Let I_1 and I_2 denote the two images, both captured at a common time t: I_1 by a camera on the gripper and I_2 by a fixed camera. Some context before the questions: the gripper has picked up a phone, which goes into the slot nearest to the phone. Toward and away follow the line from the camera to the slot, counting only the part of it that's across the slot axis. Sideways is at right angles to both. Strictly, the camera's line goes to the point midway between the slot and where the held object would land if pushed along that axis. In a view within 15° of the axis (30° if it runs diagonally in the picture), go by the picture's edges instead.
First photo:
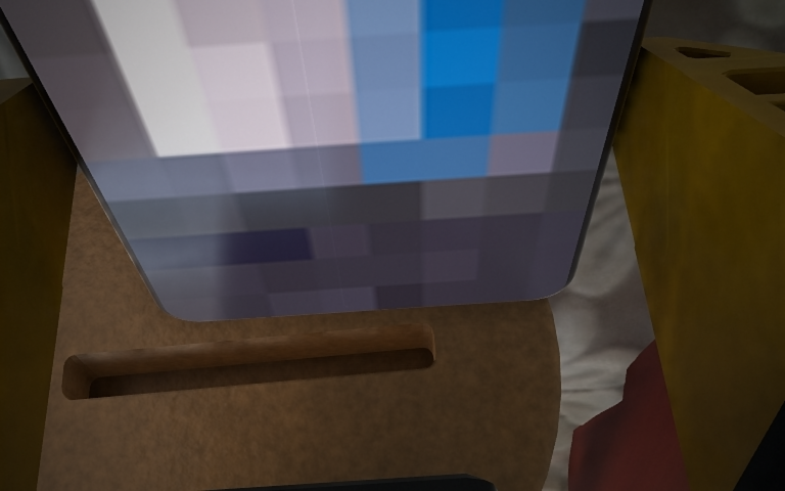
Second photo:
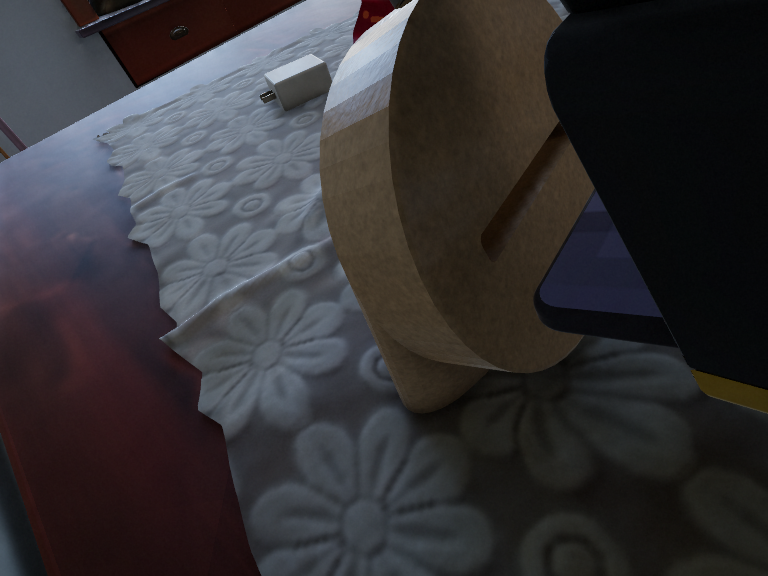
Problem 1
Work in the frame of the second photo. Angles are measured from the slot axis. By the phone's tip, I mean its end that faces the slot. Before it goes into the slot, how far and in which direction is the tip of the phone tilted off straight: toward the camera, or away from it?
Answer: 2° toward the camera
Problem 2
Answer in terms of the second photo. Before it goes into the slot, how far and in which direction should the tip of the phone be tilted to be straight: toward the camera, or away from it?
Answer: 2° away from the camera
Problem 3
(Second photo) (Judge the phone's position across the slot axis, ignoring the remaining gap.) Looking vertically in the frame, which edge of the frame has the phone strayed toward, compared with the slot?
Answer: The bottom edge
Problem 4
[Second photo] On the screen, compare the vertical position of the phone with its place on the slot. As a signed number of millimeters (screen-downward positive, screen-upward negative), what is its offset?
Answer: +15.3 mm
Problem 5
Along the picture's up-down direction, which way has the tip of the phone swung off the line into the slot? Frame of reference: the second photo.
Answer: Upward
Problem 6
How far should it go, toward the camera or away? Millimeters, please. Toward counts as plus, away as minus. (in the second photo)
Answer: -22.5 mm
